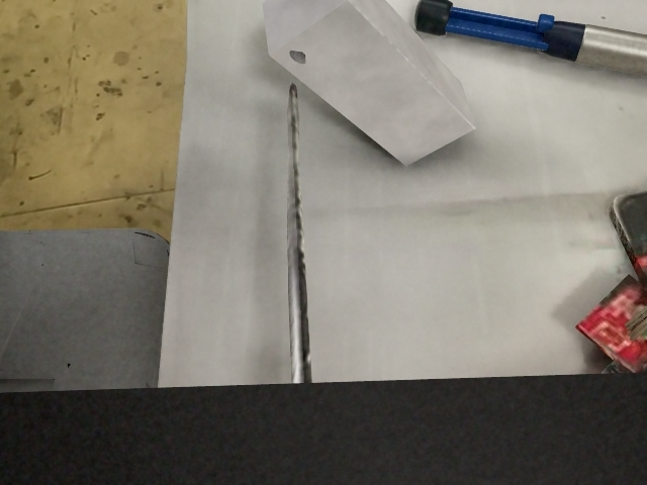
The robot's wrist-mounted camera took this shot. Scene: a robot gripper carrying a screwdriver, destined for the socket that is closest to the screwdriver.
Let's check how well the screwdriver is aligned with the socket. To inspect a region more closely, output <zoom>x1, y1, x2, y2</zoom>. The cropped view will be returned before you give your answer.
<zoom>210, 40, 320, 150</zoom>
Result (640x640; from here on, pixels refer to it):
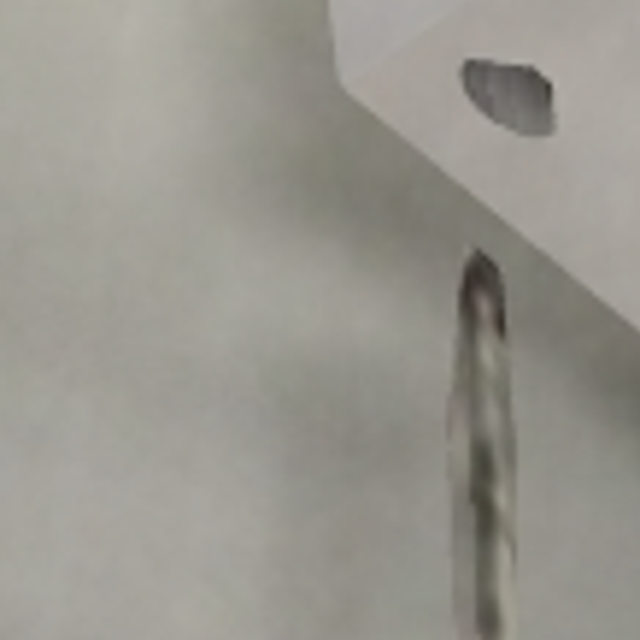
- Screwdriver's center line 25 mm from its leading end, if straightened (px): (530, 596)

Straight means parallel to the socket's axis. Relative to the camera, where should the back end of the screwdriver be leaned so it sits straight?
Away from the camera
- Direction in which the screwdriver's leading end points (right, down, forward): [-0.04, -0.84, 0.54]
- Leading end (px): (480, 257)

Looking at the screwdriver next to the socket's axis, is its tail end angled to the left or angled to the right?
Left

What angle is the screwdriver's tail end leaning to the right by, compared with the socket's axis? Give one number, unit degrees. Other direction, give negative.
-5

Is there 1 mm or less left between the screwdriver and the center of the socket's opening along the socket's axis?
No

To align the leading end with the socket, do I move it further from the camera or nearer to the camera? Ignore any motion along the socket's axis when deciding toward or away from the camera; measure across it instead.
Nearer

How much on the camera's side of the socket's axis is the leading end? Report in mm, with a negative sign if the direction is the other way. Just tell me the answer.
-2.6
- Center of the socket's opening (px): (514, 95)
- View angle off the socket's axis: 44 deg
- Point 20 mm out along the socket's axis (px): (554, 353)
